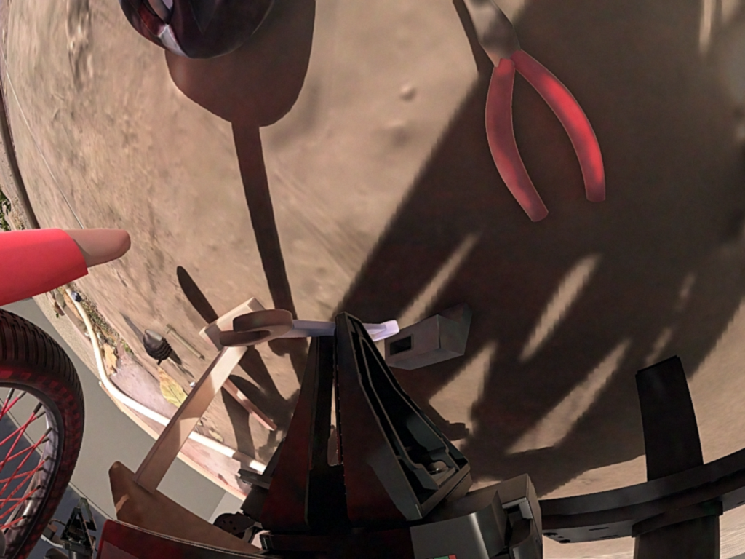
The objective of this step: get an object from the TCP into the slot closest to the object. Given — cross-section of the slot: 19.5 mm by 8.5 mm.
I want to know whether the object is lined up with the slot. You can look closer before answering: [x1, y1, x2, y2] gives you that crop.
[320, 280, 450, 410]
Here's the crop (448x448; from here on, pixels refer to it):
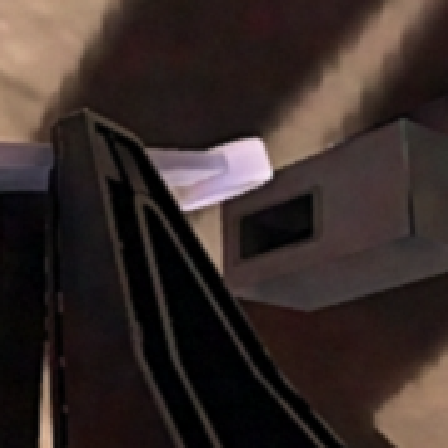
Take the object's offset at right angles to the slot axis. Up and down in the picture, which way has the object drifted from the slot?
Up
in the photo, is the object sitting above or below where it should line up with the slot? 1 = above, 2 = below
1
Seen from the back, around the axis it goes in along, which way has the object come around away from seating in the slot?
Counterclockwise
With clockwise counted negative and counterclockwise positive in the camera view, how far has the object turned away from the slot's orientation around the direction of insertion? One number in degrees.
+8°
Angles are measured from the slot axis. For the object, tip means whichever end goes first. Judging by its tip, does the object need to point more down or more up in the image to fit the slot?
down
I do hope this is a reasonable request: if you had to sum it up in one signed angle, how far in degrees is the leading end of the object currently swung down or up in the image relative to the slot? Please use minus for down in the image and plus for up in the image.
+7°
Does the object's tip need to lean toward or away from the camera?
It needs to lean toward the camera.
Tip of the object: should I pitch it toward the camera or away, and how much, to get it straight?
Toward, 30°
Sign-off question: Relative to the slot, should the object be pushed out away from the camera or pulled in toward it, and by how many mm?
Out away from the camera, 2.7 mm
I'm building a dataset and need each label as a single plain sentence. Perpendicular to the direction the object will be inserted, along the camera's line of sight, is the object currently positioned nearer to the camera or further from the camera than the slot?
It is positioned nearer to the camera.
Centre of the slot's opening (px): [275, 227]
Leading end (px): [236, 174]
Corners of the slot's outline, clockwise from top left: [238, 218], [312, 191], [315, 236], [240, 260]
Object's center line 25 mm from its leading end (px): [182, 176]
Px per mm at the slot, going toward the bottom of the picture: 5.4
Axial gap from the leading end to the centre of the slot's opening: 0.0151 m
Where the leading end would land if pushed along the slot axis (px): [295, 192]
